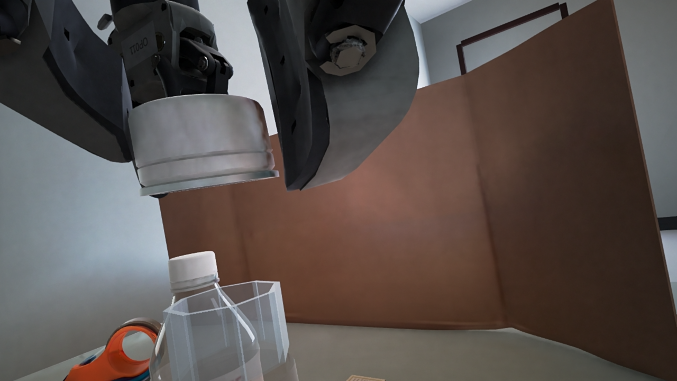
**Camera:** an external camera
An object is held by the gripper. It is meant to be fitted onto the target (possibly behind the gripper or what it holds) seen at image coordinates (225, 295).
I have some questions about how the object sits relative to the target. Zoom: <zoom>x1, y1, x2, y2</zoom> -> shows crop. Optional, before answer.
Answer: <zoom>20, 11, 390, 381</zoom>
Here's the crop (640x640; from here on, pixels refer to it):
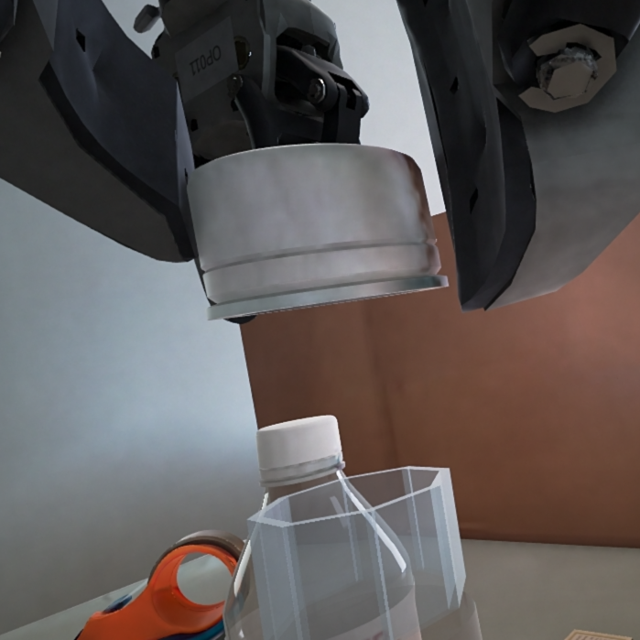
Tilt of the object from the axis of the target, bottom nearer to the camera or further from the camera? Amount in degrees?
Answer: 5.0 degrees further
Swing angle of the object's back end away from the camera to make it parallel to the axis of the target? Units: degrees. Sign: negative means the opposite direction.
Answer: 5.0
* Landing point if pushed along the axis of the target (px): [362, 486]
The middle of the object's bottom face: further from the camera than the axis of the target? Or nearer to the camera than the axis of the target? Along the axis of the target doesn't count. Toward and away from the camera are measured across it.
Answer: Further
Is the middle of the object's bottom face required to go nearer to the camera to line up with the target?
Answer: Yes
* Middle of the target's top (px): [355, 491]
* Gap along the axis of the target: 27.3 mm
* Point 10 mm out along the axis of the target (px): [345, 421]
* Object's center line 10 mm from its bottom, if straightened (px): [325, 236]
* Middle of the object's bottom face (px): [335, 302]
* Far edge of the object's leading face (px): [335, 303]
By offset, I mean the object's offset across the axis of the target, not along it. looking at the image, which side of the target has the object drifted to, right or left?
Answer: right
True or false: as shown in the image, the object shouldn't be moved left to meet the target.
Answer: False
